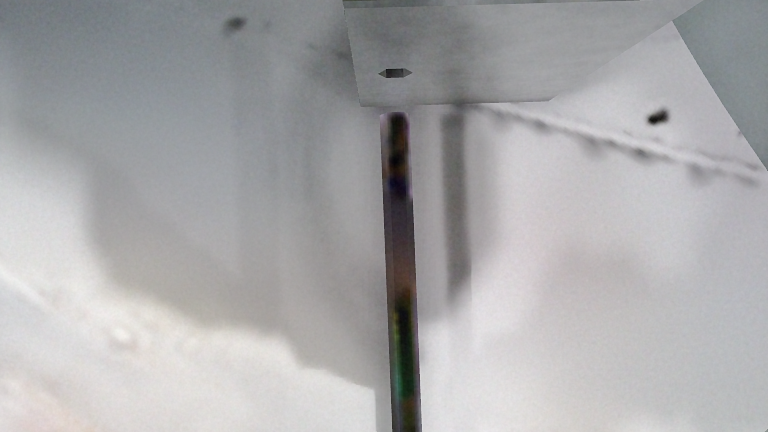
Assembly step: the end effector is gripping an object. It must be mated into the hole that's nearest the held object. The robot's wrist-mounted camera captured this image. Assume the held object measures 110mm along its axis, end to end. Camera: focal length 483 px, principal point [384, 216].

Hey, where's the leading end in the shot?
[394, 114]
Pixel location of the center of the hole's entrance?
[395, 73]
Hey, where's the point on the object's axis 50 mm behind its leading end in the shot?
[405, 391]
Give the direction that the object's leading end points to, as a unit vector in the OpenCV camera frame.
[-0.04, -1.00, 0.00]
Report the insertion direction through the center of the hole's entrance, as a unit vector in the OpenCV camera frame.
[-0.03, -1.00, -0.01]
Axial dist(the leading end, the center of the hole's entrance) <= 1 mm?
no
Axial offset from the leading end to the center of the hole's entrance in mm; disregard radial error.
6.5 mm
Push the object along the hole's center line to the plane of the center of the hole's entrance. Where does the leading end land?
[393, 78]
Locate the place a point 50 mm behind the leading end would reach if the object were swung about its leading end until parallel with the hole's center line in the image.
[403, 390]
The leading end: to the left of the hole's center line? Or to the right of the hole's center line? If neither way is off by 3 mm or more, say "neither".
neither
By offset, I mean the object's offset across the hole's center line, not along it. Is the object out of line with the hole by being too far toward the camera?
No
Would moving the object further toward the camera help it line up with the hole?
Yes
